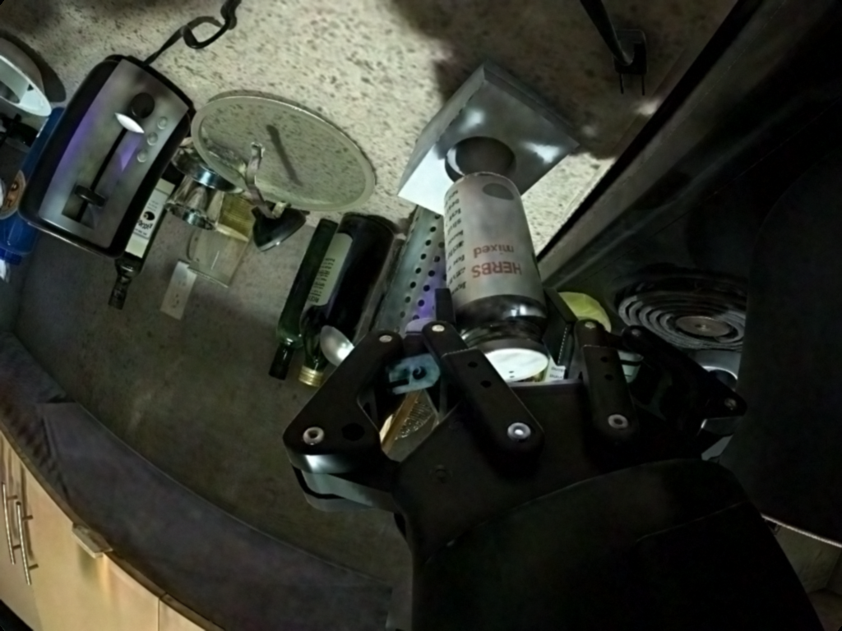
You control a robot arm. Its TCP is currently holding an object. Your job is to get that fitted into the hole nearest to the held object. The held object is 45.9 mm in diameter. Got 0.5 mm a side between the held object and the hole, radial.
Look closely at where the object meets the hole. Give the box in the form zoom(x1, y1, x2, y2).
zoom(300, 100, 660, 460)
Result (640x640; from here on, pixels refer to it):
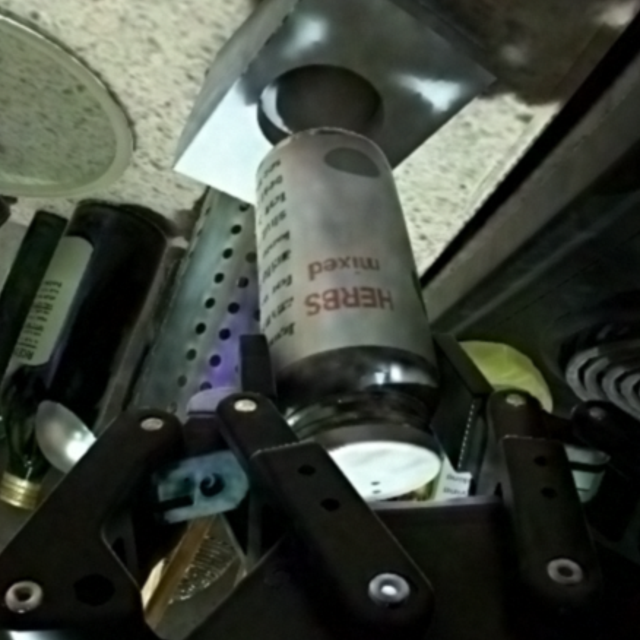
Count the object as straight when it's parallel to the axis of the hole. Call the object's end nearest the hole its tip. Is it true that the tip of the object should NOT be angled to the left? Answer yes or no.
yes
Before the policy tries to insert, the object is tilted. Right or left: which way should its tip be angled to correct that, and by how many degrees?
Right, 5 degrees
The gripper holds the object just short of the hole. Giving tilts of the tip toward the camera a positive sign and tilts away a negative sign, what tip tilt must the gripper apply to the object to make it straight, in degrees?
+2°
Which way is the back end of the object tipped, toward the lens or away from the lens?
Toward the lens
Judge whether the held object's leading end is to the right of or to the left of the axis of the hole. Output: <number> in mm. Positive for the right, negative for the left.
-0.1
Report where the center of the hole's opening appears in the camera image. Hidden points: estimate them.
(320, 116)
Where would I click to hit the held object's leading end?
(322, 176)
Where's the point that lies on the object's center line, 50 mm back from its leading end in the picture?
(339, 294)
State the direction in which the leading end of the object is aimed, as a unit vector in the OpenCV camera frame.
[0.00, -0.87, 0.50]
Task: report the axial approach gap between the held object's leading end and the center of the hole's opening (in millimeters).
32.7 mm
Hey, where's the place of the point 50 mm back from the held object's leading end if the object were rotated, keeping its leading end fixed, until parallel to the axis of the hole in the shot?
(324, 297)
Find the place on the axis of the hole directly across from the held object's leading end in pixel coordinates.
(322, 176)
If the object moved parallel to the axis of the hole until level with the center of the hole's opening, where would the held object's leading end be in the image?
(320, 115)
